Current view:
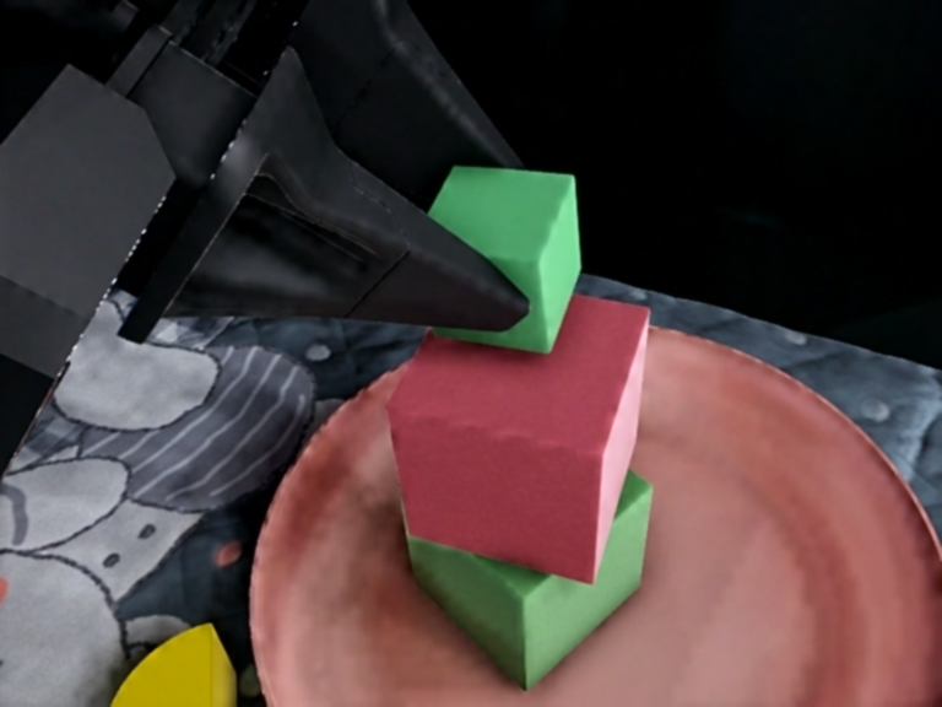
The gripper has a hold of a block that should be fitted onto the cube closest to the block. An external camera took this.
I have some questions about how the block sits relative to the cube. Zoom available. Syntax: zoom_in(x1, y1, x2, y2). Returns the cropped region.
zoom_in(250, 160, 690, 600)
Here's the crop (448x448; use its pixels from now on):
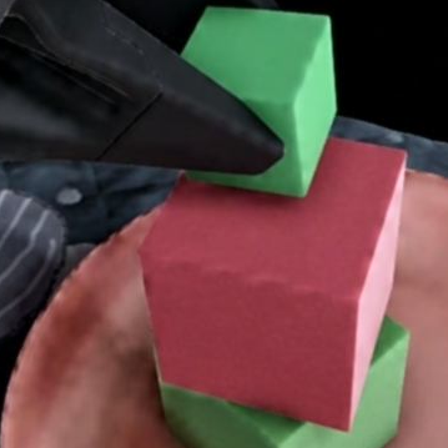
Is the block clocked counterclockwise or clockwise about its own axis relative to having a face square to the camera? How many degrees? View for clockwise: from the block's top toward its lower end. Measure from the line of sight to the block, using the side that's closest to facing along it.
Clockwise, 24 deg
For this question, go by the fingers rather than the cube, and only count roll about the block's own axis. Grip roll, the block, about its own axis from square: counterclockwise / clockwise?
Clockwise
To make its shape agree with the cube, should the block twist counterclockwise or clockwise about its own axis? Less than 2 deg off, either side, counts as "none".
none
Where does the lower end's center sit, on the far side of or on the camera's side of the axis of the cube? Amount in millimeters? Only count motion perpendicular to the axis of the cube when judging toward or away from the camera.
Far side, 13 mm
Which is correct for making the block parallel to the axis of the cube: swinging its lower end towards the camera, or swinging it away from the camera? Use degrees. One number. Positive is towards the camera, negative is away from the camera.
6
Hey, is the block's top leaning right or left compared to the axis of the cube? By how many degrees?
Left, 5 deg
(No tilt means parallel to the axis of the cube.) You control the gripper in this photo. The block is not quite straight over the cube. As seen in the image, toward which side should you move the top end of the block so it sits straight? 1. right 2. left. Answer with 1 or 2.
1
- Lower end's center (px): [262, 144]
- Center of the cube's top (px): [278, 196]
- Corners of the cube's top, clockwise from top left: [213, 114], [408, 148], [359, 301], [134, 249]
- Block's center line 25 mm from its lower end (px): [249, 64]
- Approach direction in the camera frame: [0.06, 0.73, 0.68]
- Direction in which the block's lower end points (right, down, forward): [0.15, 0.65, 0.74]
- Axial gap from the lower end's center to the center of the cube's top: 5 mm
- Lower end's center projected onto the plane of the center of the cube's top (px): [263, 161]
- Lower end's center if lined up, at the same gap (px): [277, 180]
